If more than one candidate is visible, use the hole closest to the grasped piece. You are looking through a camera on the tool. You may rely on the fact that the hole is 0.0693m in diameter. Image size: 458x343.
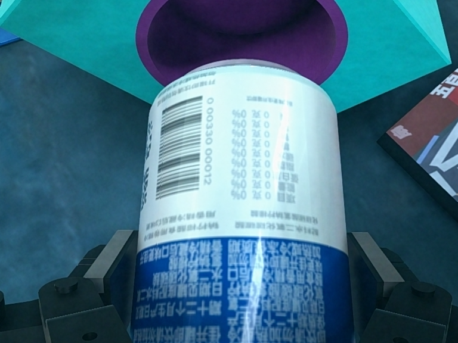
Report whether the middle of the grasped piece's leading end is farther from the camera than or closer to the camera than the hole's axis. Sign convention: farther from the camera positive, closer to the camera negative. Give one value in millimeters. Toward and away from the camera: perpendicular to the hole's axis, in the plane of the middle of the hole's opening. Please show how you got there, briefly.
Leading end at (242, 98), hole at (241, 51)
Gap along the axis ≈ 21.2 mm
Pushed straight in, it lands at (242, 51)
Its miss has a component of 0.2 px farther from the camera
Scale that way ≈ 1.78 px/mm
Offset = 0.2 / 1.78 = 0.1 mm
=> 0.1

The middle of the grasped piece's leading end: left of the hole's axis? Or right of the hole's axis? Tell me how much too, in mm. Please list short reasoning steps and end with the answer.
Leading end at (242, 98), hole at (241, 51)
Gap along the axis ≈ 21.2 mm
Pushed straight in, it lands at (242, 51)
Its miss has a component of 1.1 px right
Scale that way ≈ 2.68 px/mm
Offset = 1.1 / 2.68 = 0.4 mm
=> Right, 0.4 mm

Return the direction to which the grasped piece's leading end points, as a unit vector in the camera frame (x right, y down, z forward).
[0.01, -0.93, 0.37]

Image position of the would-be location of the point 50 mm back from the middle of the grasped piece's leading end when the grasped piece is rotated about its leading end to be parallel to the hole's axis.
(242, 233)

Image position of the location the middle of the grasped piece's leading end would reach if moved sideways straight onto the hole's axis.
(241, 98)
